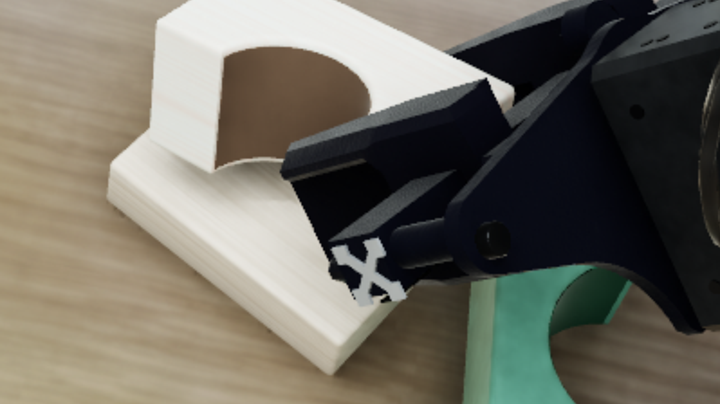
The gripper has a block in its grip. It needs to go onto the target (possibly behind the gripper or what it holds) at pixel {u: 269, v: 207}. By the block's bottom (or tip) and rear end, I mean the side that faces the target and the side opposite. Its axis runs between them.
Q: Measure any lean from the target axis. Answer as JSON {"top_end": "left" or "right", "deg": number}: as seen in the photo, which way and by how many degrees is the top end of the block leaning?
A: {"top_end": "left", "deg": 6}
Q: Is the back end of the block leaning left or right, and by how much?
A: Left, 6°
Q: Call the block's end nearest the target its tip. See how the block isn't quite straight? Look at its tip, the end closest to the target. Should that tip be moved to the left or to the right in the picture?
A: Left
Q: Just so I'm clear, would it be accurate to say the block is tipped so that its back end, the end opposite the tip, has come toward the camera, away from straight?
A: No
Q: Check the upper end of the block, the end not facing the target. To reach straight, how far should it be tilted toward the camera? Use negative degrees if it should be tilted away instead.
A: 18°
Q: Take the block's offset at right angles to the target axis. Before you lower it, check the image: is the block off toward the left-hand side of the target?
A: No
